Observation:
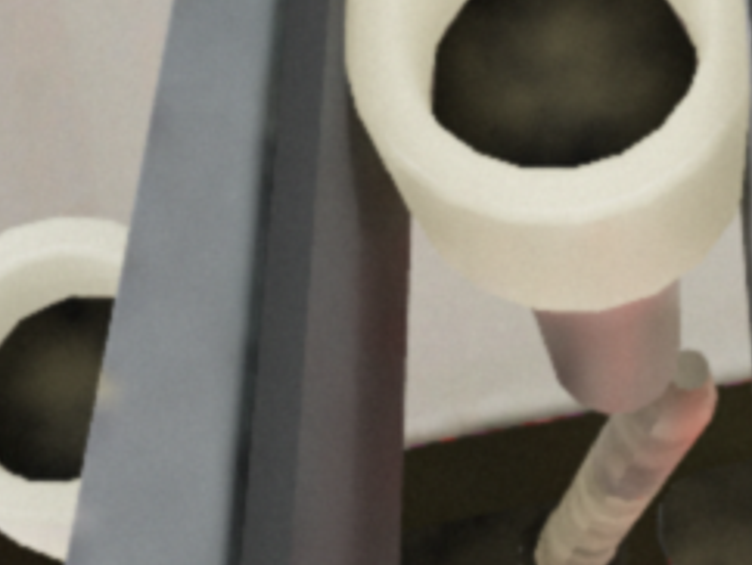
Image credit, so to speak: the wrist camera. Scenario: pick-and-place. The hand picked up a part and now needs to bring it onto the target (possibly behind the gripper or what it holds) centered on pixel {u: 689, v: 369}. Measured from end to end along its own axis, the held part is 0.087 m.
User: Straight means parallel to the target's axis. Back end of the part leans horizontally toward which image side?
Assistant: Left
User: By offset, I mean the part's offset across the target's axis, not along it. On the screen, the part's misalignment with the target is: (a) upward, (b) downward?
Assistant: (a) upward
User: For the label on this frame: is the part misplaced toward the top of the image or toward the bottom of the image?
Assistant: Top
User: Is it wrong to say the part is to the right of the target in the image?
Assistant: Yes
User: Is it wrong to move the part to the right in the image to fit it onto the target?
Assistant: No
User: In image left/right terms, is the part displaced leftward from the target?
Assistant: Yes
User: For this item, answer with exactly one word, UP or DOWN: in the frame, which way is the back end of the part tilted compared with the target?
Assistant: DOWN
